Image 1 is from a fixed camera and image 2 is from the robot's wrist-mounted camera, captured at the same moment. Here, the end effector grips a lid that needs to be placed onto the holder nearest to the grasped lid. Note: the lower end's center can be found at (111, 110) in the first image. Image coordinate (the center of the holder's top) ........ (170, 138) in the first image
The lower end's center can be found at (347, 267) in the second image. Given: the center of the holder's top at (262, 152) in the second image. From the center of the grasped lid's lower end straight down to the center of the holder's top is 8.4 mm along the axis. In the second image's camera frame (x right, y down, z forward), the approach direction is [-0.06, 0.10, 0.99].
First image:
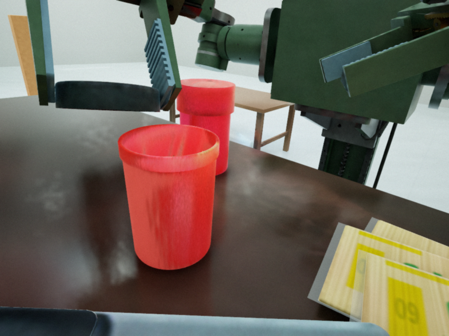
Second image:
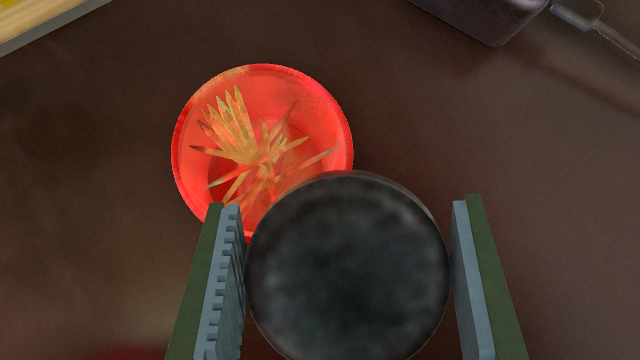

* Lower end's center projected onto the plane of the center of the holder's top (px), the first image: (113, 124)
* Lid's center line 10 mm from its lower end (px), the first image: (110, 91)

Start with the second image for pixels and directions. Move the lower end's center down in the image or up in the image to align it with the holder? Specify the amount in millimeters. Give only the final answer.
Up, 31.6 mm

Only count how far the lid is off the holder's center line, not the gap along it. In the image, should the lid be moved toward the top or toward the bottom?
Top
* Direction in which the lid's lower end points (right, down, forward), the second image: [0.05, -0.14, 0.99]
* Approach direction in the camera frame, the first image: [-0.05, 0.90, 0.43]

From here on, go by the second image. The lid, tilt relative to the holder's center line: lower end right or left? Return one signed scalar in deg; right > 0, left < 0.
6

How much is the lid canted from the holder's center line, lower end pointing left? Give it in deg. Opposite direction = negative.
-6
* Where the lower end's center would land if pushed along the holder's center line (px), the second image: (344, 267)

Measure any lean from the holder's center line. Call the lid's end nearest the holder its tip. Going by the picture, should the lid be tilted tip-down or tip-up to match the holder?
tip-down

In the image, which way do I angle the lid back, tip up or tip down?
Tip down
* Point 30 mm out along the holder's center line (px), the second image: (260, 135)
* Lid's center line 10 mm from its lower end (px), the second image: (346, 278)
